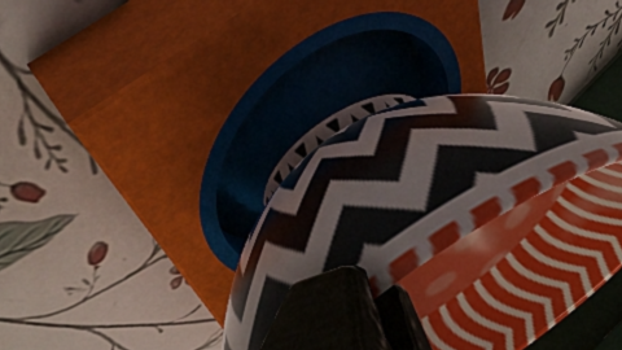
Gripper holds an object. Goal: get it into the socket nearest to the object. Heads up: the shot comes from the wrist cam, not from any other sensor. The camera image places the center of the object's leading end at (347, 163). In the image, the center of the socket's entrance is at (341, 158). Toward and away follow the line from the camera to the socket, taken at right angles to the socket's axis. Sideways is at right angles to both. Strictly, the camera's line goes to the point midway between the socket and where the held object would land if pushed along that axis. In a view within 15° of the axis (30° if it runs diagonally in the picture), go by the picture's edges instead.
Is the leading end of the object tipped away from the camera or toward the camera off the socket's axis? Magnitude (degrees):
9° toward
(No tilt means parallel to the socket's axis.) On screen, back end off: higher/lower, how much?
Lower, 10°
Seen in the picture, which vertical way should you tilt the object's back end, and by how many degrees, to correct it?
Up, 10°
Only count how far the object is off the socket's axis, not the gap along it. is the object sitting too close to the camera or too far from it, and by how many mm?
too close to the camera, 5.1 mm
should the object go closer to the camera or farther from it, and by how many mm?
farther from the camera, 5.1 mm
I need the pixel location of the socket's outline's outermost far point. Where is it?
(395, 209)
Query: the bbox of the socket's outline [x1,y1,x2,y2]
[216, 29, 448, 267]
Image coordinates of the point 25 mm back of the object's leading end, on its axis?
(400, 239)
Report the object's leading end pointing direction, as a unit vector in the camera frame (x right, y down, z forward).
[-0.49, -0.74, 0.46]
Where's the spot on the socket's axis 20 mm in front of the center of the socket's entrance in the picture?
(386, 201)
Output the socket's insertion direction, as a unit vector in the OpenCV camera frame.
[-0.56, -0.57, 0.61]
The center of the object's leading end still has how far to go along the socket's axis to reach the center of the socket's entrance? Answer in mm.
6.7 mm
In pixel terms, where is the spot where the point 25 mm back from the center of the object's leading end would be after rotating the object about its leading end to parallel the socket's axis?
(408, 221)
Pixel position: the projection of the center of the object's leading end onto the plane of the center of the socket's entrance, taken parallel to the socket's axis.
(332, 149)
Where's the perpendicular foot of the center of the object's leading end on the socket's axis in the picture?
(355, 172)
